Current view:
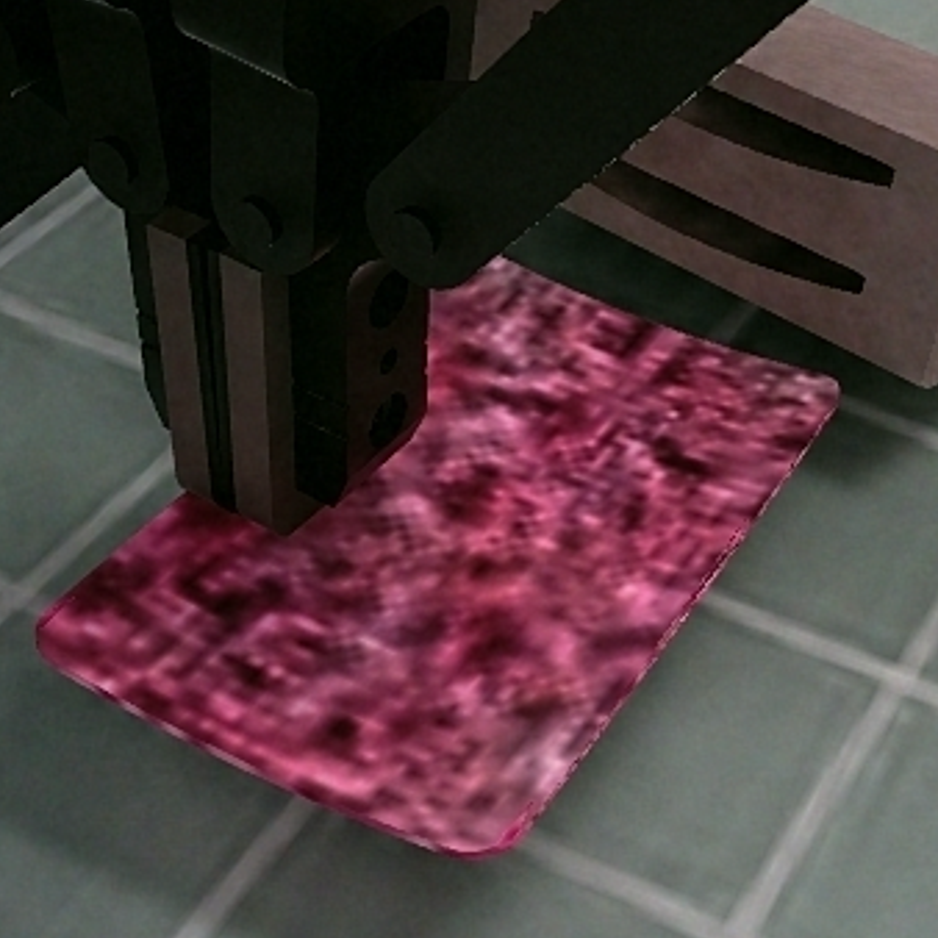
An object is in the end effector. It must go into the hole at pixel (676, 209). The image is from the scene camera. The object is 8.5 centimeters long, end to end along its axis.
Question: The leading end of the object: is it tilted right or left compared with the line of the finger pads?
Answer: Left
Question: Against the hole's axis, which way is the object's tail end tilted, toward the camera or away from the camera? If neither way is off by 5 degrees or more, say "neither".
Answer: neither
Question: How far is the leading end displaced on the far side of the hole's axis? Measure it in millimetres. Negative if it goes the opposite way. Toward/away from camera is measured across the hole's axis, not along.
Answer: 4.9
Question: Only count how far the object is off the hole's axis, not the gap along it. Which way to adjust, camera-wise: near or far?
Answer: Near.
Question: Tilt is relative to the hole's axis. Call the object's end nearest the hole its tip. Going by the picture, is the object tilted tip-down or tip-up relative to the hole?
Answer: tip-up
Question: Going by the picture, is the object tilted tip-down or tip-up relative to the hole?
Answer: tip-up
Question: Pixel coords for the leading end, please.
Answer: x=651, y=318
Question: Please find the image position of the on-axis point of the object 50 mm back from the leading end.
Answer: x=442, y=544
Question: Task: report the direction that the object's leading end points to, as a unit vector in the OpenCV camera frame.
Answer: [0.44, -0.53, 0.73]
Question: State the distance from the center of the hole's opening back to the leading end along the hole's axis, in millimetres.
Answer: 6.0 mm
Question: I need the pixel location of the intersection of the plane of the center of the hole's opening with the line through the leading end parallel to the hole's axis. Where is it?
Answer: x=678, y=307
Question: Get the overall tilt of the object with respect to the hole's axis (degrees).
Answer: 18 degrees
